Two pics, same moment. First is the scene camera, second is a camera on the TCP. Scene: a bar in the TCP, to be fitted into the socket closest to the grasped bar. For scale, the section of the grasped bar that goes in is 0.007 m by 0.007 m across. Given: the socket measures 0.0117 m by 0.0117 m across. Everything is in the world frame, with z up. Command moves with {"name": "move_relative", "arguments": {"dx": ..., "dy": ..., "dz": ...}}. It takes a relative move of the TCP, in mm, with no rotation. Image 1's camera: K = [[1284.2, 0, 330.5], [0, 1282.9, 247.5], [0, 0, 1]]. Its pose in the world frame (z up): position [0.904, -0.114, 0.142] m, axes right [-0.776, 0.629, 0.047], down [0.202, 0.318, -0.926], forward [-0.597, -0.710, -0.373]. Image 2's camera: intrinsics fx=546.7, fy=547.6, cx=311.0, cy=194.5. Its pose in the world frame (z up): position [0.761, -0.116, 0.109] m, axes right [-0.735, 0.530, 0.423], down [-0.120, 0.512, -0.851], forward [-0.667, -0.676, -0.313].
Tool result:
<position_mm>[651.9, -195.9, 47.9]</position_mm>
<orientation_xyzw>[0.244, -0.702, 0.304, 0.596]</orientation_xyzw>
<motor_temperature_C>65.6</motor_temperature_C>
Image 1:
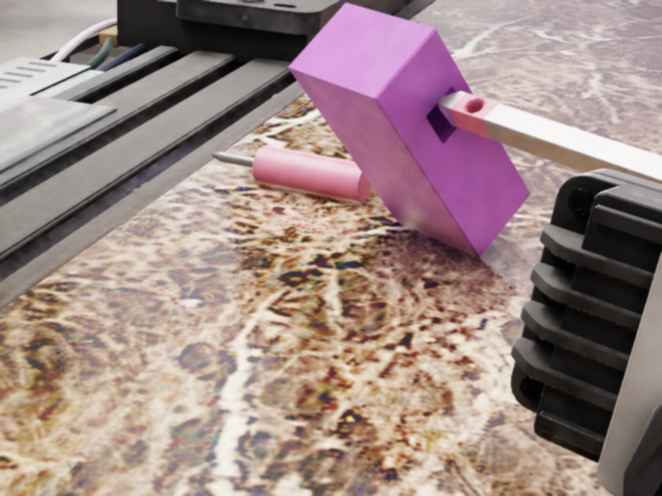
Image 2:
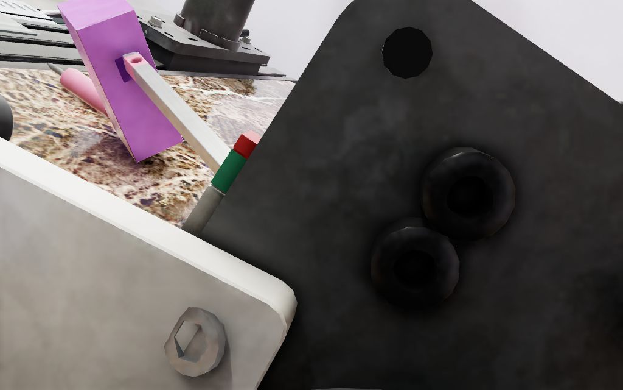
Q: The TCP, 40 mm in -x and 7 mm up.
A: {"name": "move_relative", "arguments": {"dx": -40.0, "dy": 0.0, "dz": 7.0}}
